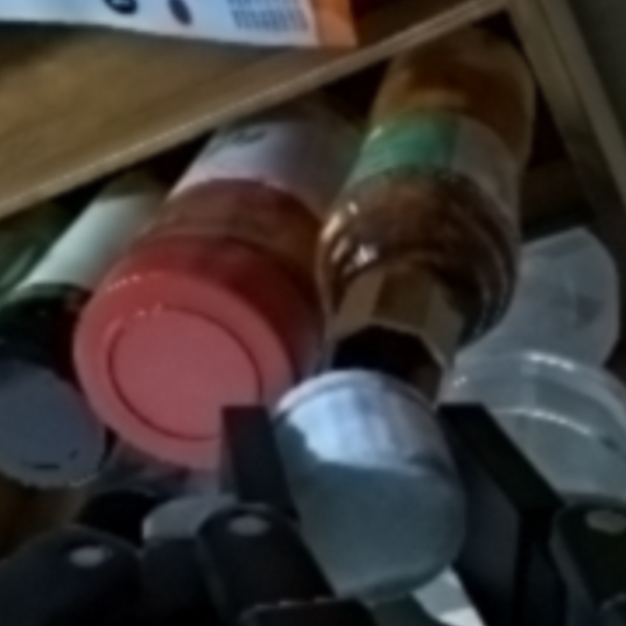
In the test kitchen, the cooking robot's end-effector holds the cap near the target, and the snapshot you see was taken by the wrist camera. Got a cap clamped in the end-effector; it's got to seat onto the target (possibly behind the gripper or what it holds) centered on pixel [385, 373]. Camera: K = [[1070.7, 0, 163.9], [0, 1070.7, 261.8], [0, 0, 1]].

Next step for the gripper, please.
Tilt the cap's rear end 19° left and 9° to the far side, pivoting on its leading end. Shift the cap 2 mm right and 5 mm to the far side. Then guide it straight on.
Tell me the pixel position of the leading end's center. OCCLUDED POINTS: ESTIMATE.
(348, 450)
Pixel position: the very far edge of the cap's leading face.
(331, 526)
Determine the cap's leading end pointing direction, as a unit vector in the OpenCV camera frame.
[-0.02, -0.40, 0.92]
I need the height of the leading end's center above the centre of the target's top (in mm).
30
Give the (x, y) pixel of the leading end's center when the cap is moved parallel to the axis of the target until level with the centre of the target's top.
(378, 348)
